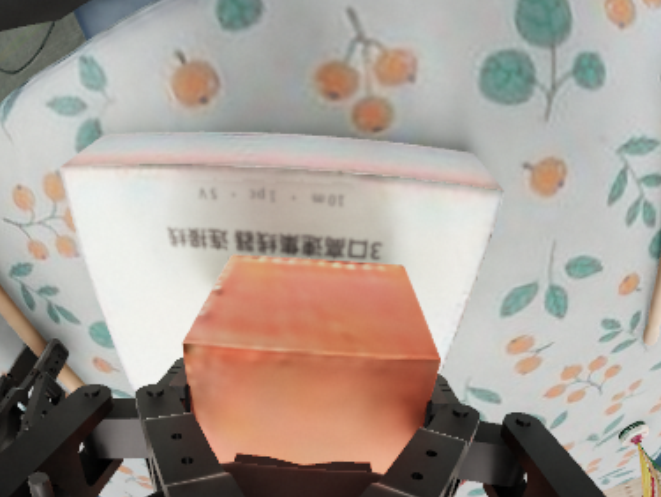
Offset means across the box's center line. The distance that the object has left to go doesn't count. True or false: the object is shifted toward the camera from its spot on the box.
True

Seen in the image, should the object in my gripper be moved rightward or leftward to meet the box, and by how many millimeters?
Leftward, 21 mm

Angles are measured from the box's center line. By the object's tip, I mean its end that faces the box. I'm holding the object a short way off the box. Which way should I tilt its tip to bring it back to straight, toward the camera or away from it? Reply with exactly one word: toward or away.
toward

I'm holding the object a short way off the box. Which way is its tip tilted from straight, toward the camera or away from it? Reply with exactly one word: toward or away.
away

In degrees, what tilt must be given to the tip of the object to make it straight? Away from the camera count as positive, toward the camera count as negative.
-12°
